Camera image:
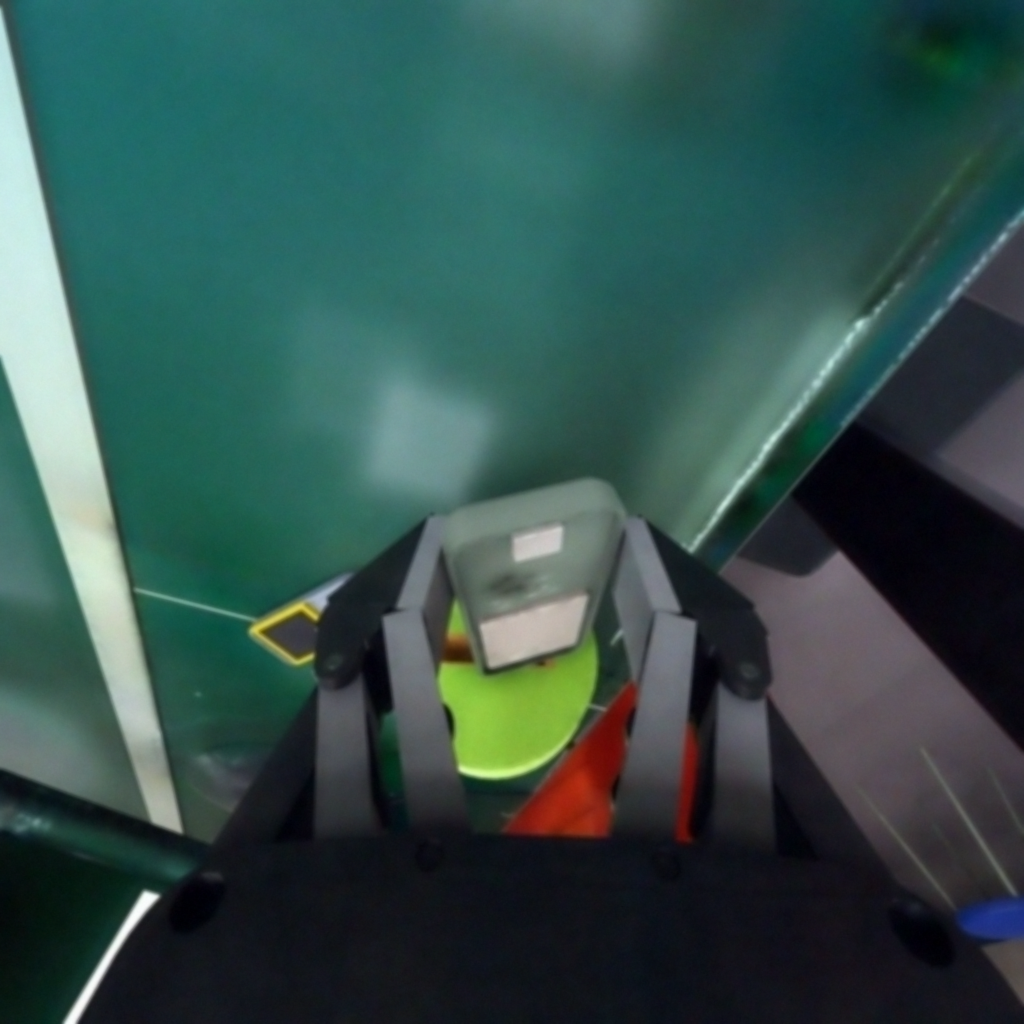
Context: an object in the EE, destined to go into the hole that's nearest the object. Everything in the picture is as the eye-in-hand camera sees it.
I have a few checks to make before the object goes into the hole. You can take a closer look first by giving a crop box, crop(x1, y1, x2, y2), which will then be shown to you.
crop(360, 400, 680, 720)
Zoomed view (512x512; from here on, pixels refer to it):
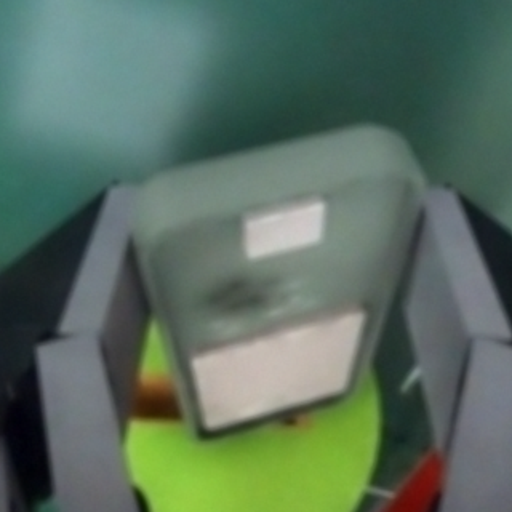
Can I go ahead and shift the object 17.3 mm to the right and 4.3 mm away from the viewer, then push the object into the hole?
No. That move goes the wrong way. Roll the object 18° clockwise, as seen from its back end. Shift the object 17.3 mm to the left and 4.3 mm away from the viewer. Then push it straight in.
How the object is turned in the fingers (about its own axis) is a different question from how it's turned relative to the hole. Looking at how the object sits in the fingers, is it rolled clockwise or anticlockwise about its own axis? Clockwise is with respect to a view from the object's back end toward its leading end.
anticlockwise
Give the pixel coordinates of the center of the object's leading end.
(271, 405)
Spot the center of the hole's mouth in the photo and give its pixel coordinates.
(212, 400)
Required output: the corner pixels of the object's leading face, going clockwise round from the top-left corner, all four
(198, 406), (331, 368), (344, 404), (207, 444)
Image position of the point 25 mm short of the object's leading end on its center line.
(271, 373)
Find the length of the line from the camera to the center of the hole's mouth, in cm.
21.8 cm
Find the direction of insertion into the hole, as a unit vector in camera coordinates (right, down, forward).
[0.02, 0.59, 0.80]
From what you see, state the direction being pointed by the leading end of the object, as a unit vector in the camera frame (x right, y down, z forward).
[0.02, 0.60, 0.80]
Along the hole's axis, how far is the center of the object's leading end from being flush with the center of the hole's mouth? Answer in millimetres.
4.6 mm
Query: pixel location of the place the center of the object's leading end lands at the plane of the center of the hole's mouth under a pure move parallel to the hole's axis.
(270, 410)
